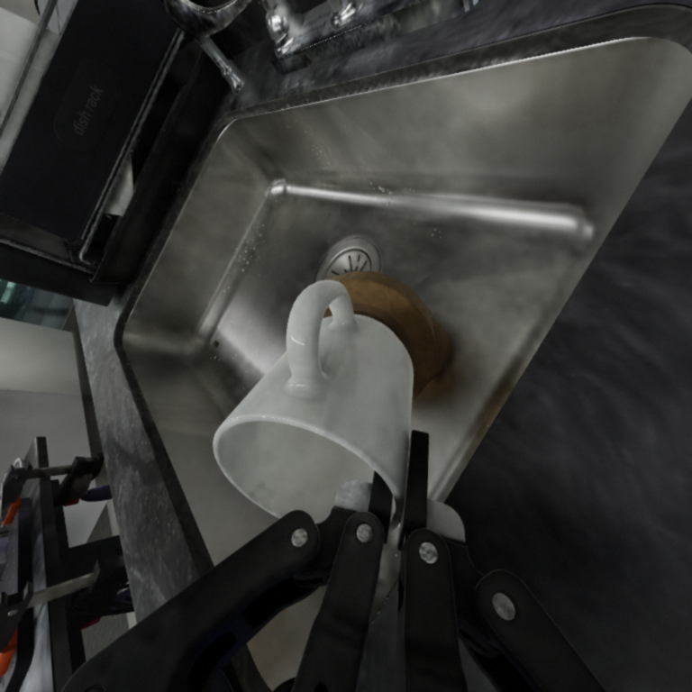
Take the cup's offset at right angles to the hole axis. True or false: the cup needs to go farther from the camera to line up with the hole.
True
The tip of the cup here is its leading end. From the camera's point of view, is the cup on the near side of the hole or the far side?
The near side.
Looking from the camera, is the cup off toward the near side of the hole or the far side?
Near side
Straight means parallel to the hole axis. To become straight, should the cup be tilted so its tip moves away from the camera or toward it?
It should be tilted so its tip moves away from the camera.
